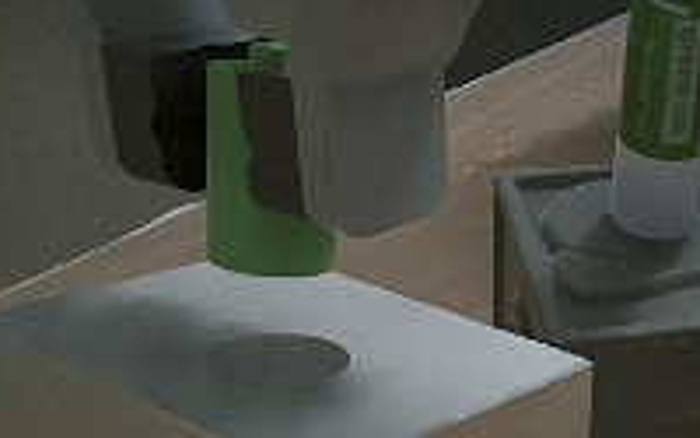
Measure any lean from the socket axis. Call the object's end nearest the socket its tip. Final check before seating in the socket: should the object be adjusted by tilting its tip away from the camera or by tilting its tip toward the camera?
It should be adjusted by tilting its tip 3.5° away from the camera.

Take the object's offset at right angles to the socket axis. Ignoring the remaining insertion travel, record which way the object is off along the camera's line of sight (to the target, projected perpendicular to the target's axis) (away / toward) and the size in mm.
Away, 6.4 mm

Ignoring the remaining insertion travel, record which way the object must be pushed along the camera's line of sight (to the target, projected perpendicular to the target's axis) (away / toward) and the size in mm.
Toward, 6.4 mm

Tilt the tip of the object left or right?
Right

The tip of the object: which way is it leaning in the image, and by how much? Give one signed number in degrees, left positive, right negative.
4.7°
